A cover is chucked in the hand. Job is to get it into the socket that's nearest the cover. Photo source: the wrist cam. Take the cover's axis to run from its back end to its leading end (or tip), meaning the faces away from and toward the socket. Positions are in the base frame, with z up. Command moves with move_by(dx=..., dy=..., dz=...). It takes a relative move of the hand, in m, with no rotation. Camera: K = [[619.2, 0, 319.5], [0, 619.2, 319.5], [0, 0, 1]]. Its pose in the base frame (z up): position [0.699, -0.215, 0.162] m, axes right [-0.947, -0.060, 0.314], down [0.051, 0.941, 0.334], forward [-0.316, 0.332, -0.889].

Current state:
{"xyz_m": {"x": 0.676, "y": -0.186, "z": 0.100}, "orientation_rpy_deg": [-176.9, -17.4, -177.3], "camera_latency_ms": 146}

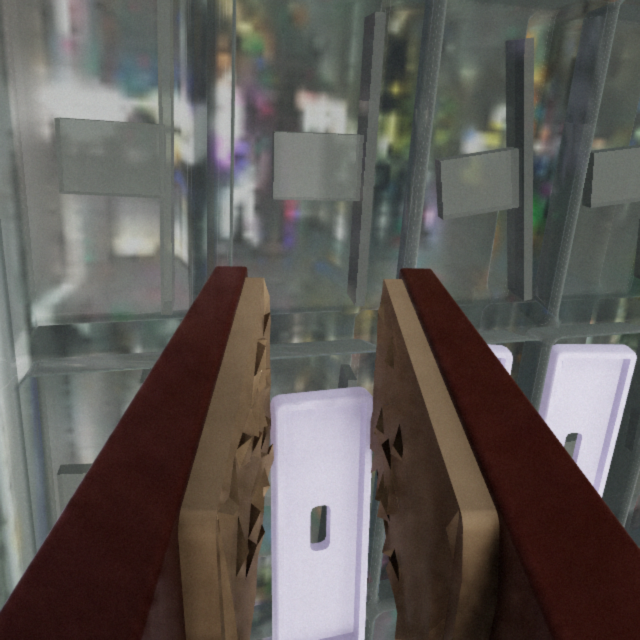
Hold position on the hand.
move_by(dx=0.000, dy=0.000, dz=0.000)
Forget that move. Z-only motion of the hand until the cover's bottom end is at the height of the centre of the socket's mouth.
move_by(dx=0.000, dy=0.000, dz=-0.004)
